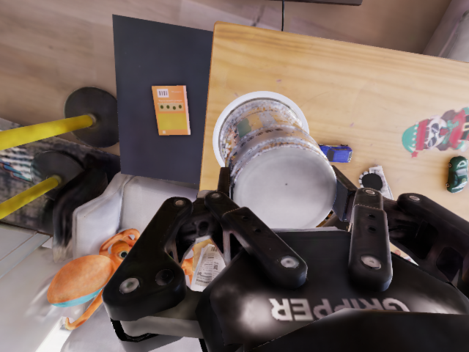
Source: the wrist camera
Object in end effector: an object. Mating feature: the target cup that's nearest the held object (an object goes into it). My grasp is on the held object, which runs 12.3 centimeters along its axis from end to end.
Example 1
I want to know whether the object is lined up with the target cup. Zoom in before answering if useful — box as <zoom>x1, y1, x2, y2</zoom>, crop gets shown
<zoom>160, 20, 370, 230</zoom>
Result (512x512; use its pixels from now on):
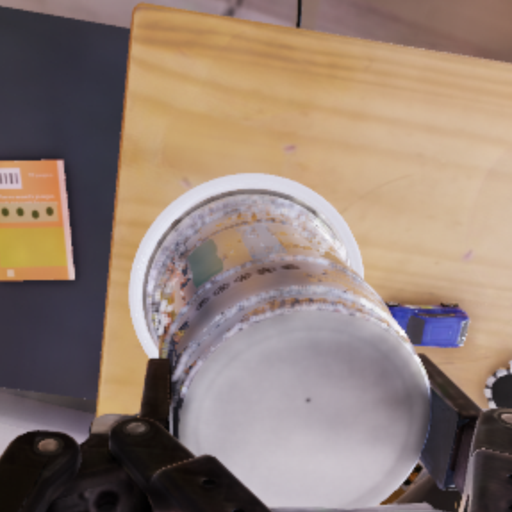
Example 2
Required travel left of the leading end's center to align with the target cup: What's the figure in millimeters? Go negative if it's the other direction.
-2.2
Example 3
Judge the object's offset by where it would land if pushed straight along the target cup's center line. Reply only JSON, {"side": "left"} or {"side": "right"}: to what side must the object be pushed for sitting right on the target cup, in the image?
{"side": "right"}
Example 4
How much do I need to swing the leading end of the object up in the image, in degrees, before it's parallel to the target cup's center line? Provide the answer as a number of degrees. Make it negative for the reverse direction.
-1
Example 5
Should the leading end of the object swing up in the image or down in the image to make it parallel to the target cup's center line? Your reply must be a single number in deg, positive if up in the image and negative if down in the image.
-1
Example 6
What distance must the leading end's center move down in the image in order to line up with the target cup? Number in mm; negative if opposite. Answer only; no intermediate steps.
5.4
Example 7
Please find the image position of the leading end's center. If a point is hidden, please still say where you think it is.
x=246, y=298
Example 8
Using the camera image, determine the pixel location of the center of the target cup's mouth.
x=246, y=298
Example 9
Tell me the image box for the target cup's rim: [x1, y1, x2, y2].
[134, 180, 358, 400]
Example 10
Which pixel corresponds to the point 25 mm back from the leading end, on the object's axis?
x=253, y=314
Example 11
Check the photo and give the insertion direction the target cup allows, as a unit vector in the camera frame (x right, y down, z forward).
[0.01, -0.38, 0.92]
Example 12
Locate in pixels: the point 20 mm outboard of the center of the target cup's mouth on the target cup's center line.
x=250, y=309
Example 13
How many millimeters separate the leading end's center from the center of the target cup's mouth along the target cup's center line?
Can't tell exactly at this size: probably 10 to 39 mm. A closer look would help.
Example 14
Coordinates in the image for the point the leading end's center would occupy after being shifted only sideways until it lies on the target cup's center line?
x=250, y=310
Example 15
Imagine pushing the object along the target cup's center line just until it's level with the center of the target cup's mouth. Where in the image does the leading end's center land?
x=242, y=288
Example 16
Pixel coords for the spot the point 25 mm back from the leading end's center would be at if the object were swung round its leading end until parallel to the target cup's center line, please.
x=253, y=313
